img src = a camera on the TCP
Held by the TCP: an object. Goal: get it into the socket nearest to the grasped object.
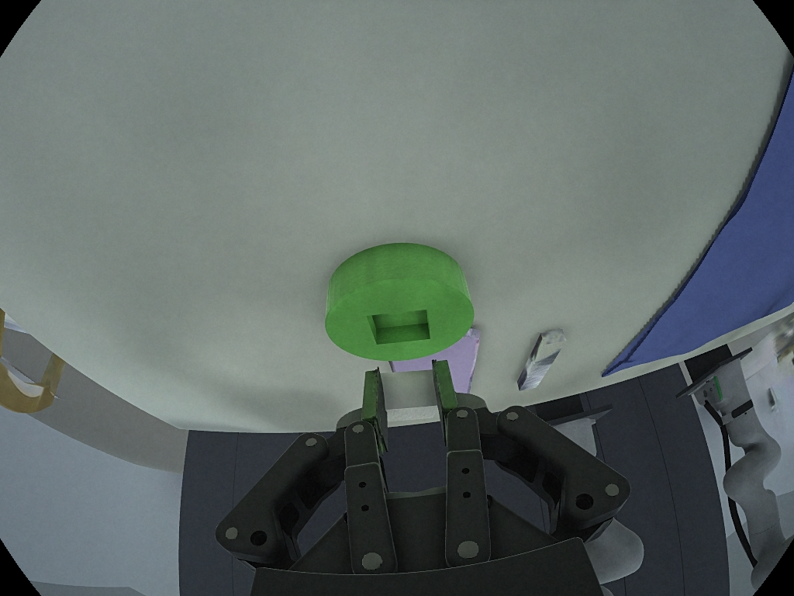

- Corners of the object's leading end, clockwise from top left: (379, 373), (434, 369), (427, 386), (379, 389)
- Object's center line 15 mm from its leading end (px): (408, 405)

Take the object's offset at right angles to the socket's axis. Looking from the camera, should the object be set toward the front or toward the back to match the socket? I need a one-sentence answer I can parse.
It should be set toward the front.

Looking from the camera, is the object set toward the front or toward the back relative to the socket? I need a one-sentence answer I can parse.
It is set toward the back.

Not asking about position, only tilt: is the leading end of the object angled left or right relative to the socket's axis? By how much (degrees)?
1 degree left

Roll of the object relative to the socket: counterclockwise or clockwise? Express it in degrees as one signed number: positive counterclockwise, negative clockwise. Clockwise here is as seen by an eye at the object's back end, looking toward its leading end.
-8
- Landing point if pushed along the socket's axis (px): (401, 336)
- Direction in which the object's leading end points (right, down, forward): [-0.10, -0.82, 0.57]

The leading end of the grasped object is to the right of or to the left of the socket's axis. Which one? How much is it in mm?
0.0 mm
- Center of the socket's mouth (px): (400, 328)
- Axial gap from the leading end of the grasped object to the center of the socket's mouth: 29.5 mm
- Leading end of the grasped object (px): (405, 380)

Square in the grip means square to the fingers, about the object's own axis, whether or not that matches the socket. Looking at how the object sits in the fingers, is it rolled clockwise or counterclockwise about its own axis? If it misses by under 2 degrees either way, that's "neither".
Clockwise

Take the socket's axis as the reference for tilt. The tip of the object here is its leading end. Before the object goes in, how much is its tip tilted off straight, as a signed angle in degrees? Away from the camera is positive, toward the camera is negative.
-3°

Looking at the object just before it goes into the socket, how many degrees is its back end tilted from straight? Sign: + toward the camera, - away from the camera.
-3°
